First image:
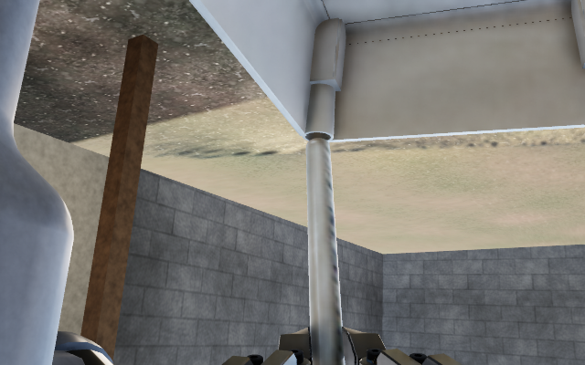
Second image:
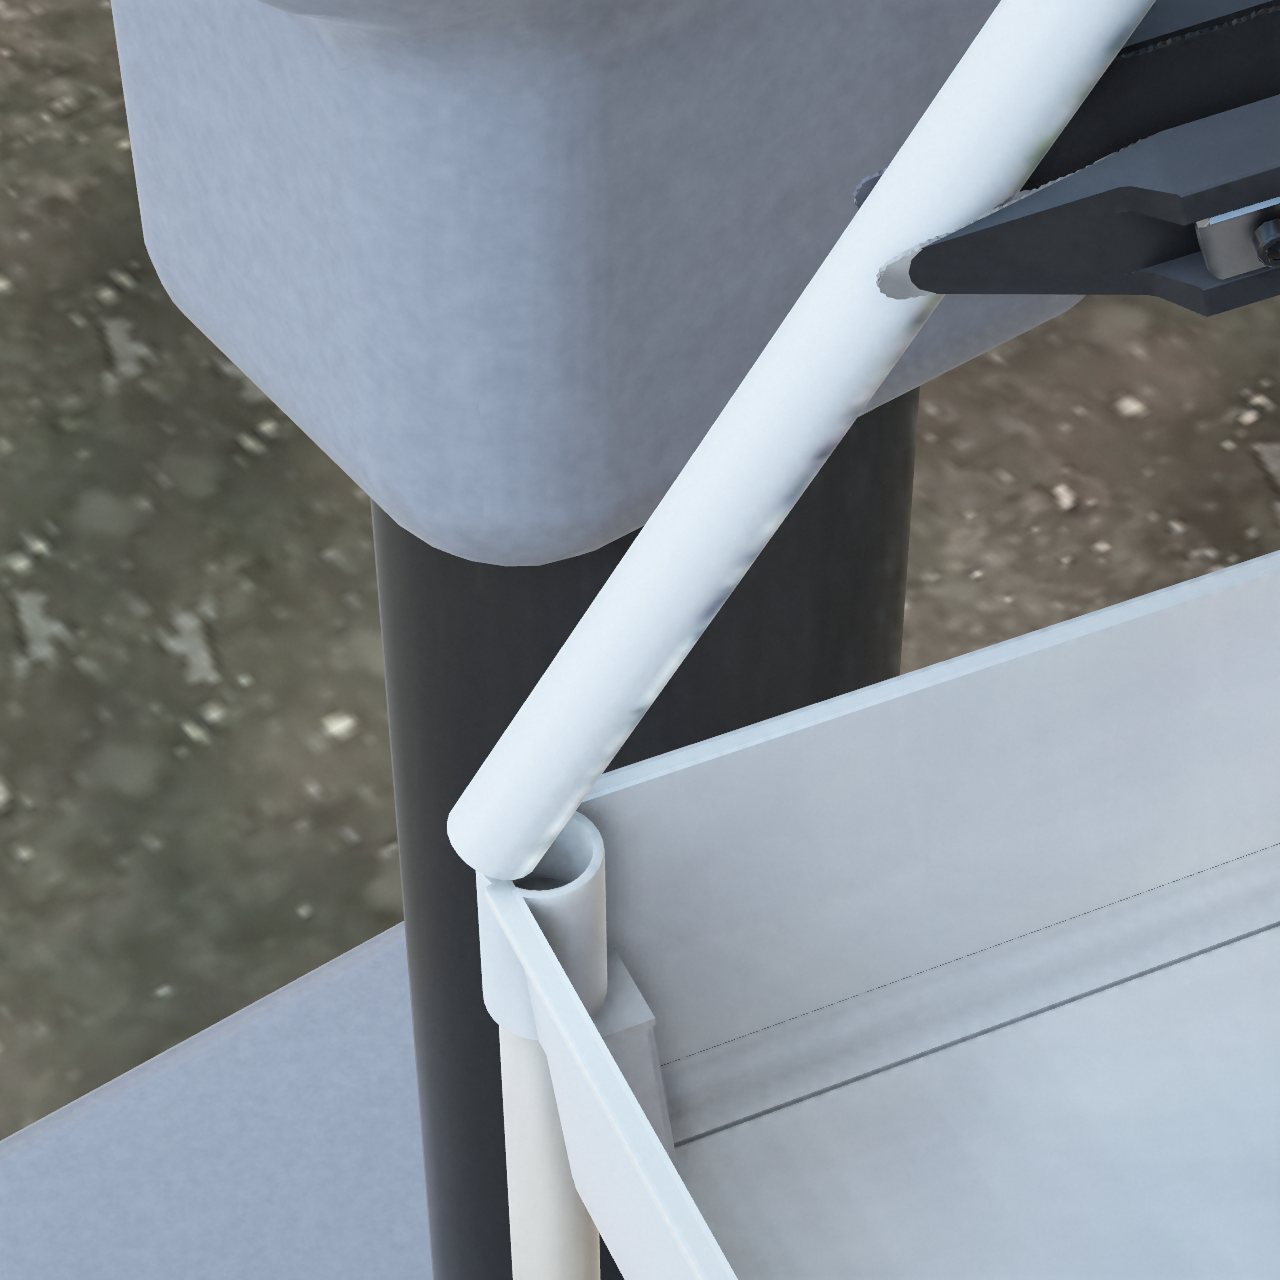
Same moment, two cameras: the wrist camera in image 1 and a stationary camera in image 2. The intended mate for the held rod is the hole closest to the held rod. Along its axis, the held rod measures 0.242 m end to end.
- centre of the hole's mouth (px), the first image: (317, 137)
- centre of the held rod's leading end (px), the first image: (317, 146)
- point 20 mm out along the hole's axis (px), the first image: (316, 169)
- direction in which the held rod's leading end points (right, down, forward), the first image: [0.00, -0.74, 0.68]
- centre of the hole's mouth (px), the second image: (539, 849)
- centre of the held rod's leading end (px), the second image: (492, 840)
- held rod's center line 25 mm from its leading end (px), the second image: (569, 729)
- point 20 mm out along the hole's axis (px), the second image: (535, 752)
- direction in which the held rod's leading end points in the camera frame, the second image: [-0.45, 0.64, 0.63]
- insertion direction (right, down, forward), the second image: [0.01, 0.71, 0.70]
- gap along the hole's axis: 3.3 mm
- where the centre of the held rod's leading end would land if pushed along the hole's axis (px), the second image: (493, 856)
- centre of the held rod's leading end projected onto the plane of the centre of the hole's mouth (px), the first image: (318, 141)
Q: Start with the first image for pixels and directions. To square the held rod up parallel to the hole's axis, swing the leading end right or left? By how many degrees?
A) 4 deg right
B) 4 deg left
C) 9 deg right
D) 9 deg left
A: A
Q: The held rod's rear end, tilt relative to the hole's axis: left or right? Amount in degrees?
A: 4 deg right
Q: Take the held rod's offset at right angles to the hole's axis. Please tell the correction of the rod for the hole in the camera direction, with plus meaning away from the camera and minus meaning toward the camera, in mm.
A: -6.7 mm
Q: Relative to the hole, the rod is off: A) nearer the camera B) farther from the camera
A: B
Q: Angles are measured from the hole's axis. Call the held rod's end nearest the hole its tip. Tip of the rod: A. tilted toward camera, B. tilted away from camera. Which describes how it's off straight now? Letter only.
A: B
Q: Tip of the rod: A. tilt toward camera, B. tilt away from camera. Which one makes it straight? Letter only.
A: A
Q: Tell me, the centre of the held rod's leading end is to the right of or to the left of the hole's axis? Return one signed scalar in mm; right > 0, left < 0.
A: 0.2
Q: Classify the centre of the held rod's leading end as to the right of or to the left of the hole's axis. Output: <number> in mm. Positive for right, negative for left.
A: 0.2
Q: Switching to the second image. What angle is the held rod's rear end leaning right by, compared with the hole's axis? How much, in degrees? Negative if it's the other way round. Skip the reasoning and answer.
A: 27
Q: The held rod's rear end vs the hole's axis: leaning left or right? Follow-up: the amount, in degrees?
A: 27 deg right
